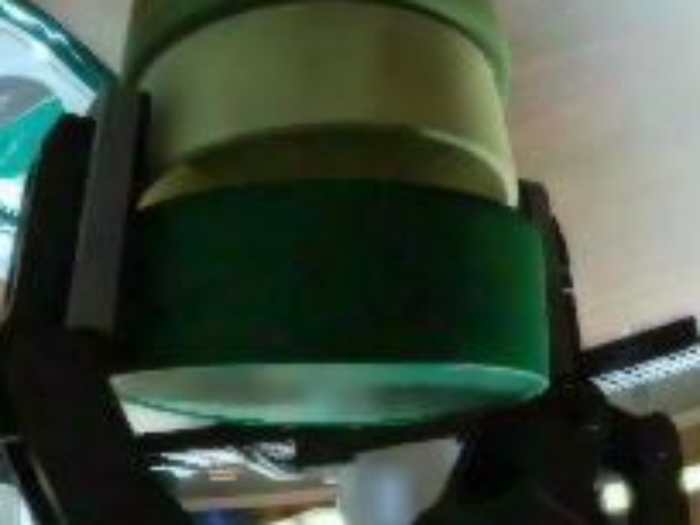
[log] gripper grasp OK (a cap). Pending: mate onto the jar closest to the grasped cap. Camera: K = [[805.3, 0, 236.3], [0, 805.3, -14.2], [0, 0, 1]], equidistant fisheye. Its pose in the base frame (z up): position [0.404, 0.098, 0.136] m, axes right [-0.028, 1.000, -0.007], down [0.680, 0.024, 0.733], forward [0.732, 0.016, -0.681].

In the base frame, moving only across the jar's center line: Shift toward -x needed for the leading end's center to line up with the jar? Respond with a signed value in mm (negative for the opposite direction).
4.1

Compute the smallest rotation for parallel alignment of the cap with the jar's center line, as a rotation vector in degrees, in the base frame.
[-2, -6, 0]

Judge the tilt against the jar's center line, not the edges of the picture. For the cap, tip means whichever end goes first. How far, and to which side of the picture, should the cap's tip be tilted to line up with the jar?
3° to the left

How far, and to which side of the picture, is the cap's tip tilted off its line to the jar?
3° to the right

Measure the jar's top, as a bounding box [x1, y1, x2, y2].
[126, 121, 517, 296]

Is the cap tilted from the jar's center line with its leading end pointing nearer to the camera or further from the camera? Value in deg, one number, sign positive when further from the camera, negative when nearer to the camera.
-5

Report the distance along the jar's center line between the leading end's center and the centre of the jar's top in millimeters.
4.5 mm

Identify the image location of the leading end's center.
(324, 263)

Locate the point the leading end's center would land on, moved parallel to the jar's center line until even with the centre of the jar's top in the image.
(322, 238)

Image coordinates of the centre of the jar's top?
(323, 227)

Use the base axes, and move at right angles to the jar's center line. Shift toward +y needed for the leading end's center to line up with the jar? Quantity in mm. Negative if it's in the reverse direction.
-0.3

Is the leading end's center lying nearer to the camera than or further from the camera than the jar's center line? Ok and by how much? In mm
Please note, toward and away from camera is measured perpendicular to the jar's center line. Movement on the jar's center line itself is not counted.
further, 4.1 mm

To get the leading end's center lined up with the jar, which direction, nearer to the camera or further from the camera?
nearer

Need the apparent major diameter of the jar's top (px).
392 px

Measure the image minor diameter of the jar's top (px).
173 px

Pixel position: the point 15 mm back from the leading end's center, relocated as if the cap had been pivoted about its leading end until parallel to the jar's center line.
(328, 353)
